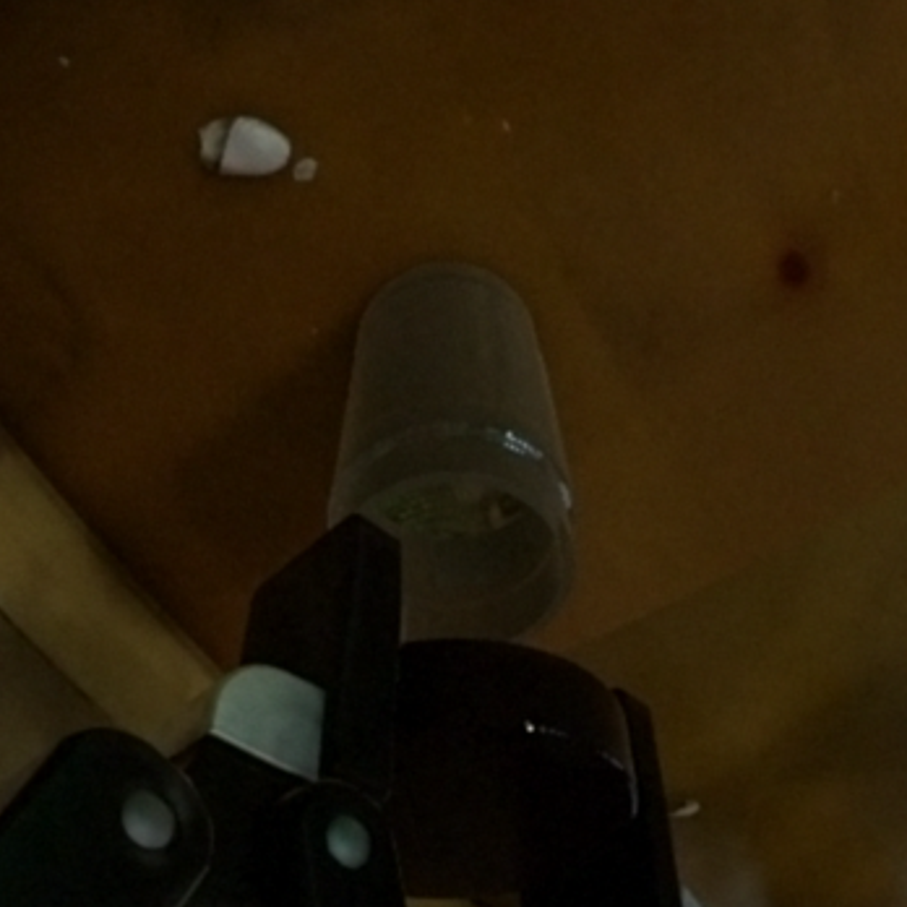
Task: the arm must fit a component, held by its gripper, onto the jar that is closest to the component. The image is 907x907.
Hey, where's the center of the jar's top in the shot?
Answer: (453, 573)

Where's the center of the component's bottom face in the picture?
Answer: (452, 747)

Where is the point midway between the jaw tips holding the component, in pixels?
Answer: (463, 643)

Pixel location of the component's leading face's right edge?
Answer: (624, 738)

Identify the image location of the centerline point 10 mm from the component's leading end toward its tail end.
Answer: (453, 813)

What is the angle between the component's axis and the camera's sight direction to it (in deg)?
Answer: 55.7°

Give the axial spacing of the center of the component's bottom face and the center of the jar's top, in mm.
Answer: 35.4 mm

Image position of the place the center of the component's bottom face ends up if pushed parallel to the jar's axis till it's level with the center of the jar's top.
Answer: (448, 575)

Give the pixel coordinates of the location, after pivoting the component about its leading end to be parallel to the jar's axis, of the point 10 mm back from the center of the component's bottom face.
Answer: (453, 808)

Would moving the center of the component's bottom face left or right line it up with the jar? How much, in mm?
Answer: right, 0.8 mm

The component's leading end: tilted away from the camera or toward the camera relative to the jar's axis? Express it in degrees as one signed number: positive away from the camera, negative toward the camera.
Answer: -6.0

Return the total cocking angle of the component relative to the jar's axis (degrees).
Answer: 6.0°
